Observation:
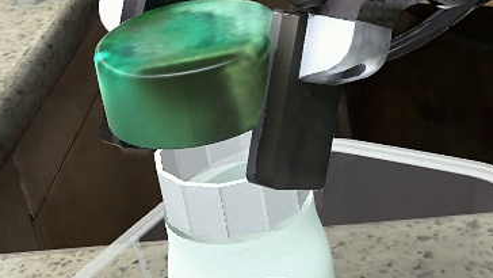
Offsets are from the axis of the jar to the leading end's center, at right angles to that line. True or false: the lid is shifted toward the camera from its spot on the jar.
True
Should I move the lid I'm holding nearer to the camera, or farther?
I should move it farther.
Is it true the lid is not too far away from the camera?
Yes
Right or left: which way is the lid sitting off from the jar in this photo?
left
